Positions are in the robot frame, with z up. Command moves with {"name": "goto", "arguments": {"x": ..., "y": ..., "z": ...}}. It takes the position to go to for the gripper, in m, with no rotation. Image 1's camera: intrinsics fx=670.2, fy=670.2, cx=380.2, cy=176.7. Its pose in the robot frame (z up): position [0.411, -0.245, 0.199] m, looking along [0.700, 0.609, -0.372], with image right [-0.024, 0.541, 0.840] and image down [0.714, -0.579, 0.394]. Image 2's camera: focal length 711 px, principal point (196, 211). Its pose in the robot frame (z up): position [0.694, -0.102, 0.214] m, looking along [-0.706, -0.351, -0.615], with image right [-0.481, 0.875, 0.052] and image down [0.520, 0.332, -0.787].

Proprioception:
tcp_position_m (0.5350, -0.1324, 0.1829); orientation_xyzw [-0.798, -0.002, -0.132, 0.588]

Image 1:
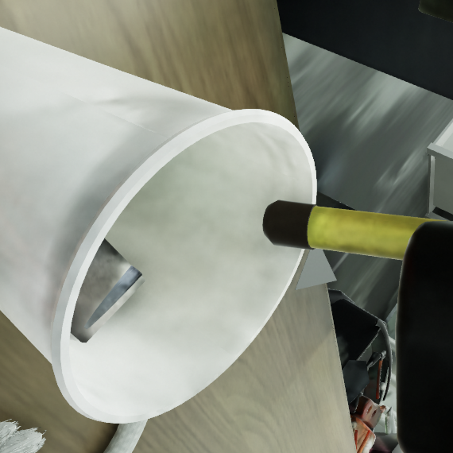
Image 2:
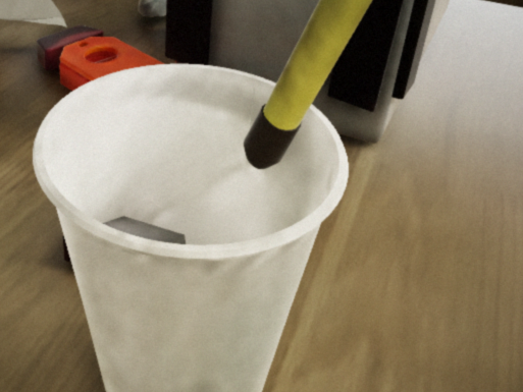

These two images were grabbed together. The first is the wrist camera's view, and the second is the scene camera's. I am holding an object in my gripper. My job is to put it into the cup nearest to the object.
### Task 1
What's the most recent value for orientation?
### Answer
[-0.798, -0.002, -0.132, 0.588]

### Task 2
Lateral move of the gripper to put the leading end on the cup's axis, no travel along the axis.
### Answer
{"name": "goto", "arguments": {"x": 0.5359, "y": -0.1527, "z": 0.1829}}
